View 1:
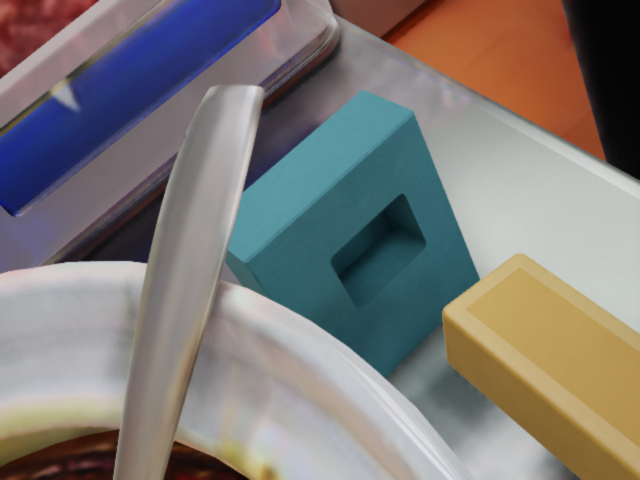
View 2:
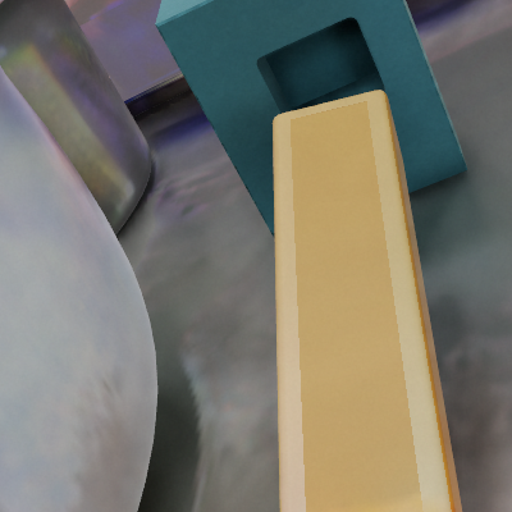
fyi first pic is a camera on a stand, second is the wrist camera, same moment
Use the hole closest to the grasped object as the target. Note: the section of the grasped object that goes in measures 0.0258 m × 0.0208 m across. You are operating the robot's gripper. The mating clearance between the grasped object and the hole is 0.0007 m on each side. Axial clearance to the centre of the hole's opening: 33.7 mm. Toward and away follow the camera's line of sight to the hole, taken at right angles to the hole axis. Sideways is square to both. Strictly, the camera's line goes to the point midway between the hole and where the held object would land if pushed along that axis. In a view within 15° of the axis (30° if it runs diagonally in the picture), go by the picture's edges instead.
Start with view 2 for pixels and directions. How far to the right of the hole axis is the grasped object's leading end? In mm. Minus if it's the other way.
2.6

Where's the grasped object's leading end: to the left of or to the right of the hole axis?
Right

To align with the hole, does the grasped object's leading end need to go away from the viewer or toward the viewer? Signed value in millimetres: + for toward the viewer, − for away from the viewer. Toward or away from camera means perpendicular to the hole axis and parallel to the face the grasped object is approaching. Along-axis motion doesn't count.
0.0

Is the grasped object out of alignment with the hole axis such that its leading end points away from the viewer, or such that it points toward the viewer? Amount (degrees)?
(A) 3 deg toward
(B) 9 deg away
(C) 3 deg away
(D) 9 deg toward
D

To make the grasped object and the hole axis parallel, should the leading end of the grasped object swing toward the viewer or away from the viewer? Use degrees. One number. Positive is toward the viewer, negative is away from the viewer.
-9

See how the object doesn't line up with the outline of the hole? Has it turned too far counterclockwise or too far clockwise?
clockwise

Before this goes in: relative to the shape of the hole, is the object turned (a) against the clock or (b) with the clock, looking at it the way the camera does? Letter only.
b

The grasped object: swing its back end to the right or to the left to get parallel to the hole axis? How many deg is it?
0 deg

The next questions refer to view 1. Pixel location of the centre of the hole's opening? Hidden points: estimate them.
(380, 252)

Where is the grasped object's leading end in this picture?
(479, 305)

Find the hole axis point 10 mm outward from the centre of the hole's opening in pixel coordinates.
(405, 268)

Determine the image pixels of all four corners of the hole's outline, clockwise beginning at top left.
(328, 260), (403, 191), (427, 245), (358, 311)

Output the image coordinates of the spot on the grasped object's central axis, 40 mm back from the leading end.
(619, 414)

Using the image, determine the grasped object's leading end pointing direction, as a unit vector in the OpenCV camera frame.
[-0.60, -0.51, 0.62]

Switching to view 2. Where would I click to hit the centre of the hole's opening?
(321, 76)

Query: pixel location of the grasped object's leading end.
(338, 137)

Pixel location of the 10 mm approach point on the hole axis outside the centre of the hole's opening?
(323, 93)

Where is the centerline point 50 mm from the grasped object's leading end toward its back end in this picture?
(353, 292)

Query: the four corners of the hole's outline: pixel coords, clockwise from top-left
(254, 59), (354, 14), (387, 93), (291, 134)

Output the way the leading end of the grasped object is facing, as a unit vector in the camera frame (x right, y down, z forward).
[-0.04, -0.75, 0.66]

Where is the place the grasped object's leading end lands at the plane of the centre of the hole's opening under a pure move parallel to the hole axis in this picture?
(332, 75)

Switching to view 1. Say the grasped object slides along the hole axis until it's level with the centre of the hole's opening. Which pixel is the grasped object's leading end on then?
(388, 248)

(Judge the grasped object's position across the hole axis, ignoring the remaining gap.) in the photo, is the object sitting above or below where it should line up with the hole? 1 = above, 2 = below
1
